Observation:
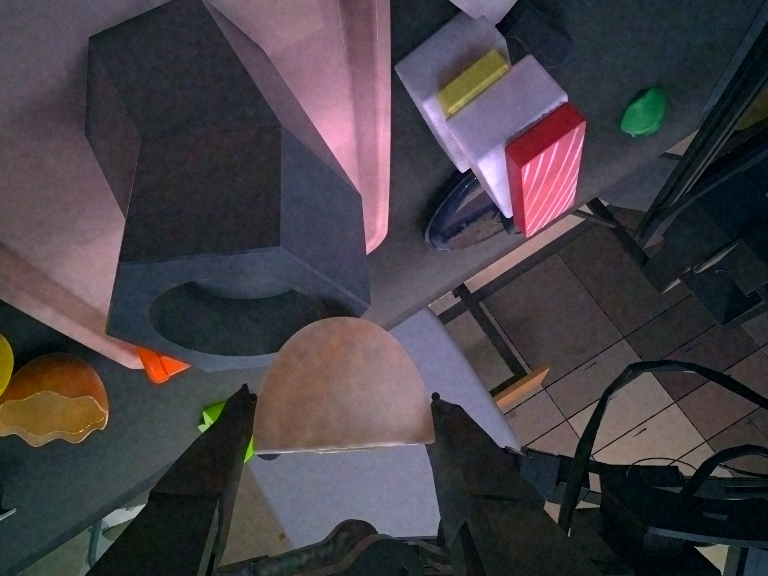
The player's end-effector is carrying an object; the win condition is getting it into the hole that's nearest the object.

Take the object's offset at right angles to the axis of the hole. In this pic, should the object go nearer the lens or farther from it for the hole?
Farther
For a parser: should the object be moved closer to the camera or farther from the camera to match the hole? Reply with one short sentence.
It should be moved farther from the camera.
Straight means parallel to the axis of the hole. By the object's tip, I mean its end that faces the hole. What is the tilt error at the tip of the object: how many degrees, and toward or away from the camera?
15° toward the camera
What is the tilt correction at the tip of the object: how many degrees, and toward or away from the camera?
15° away from the camera
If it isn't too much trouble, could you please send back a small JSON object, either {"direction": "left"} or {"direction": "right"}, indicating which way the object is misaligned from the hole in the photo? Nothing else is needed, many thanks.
{"direction": "right"}
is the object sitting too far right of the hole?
yes
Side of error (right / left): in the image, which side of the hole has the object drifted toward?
Right
